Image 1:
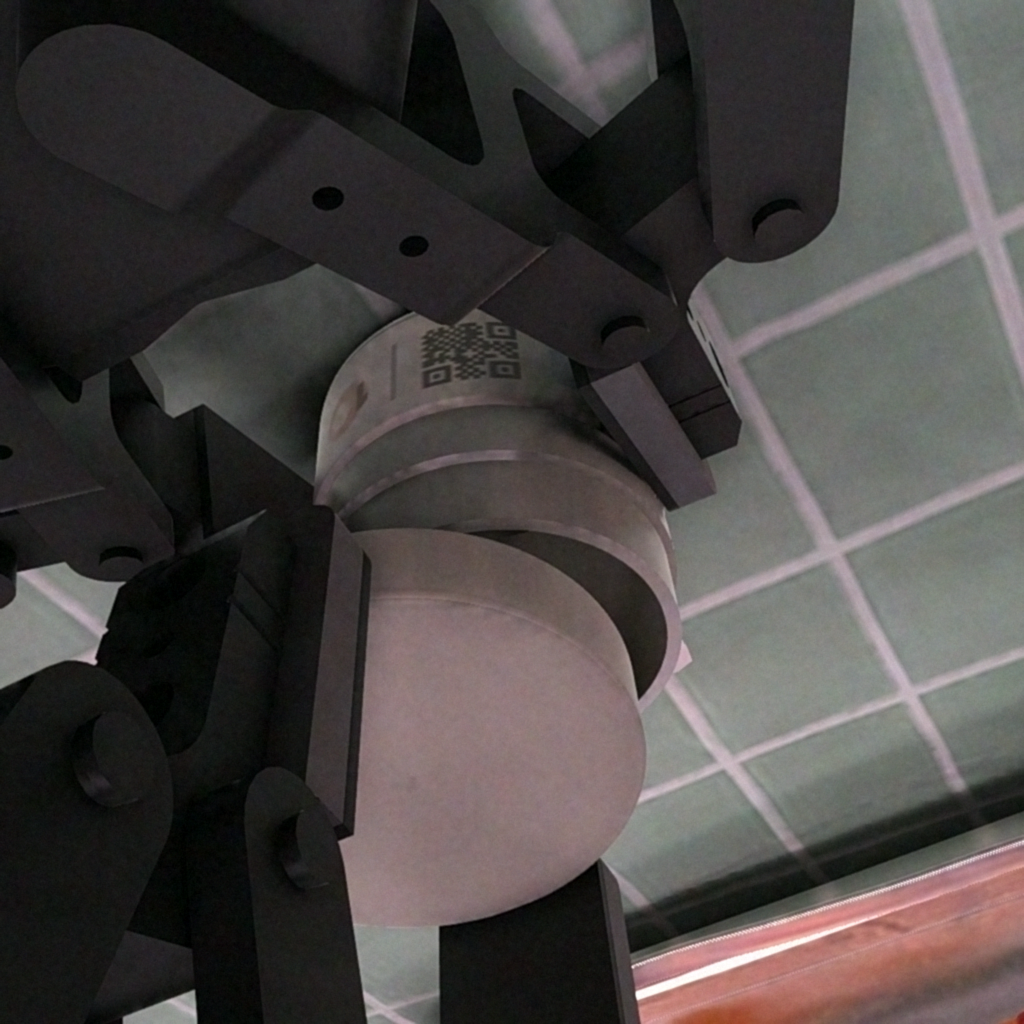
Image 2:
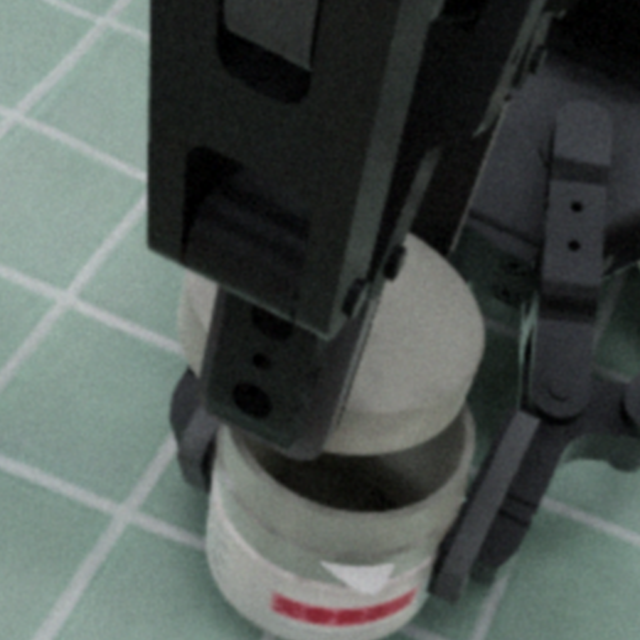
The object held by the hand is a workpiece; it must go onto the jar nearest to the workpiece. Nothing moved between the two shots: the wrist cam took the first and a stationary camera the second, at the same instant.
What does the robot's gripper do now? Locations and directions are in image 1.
Tilt the workpiece's rear end 7° away from the camera, pivoting on its leading end. Move the workpiece 11.0 mm right. Then guide it straight on.
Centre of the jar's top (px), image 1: (497, 654)
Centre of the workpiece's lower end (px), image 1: (408, 708)
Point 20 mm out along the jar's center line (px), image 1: (508, 791)
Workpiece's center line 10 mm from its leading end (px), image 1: (407, 773)
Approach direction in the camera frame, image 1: [-0.07, -0.67, 0.74]
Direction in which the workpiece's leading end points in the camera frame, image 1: [-0.06, -0.58, 0.81]
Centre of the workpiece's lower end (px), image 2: (327, 345)
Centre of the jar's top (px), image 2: (353, 418)
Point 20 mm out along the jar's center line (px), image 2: (372, 343)
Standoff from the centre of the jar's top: 8.5 mm
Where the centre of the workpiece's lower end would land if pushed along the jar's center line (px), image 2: (320, 377)
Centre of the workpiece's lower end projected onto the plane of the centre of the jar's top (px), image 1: (408, 653)
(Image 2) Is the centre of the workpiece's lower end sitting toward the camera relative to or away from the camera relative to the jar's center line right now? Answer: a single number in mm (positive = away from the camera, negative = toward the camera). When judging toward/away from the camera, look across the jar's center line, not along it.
+8.0
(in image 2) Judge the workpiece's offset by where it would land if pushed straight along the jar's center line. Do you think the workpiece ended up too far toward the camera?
No
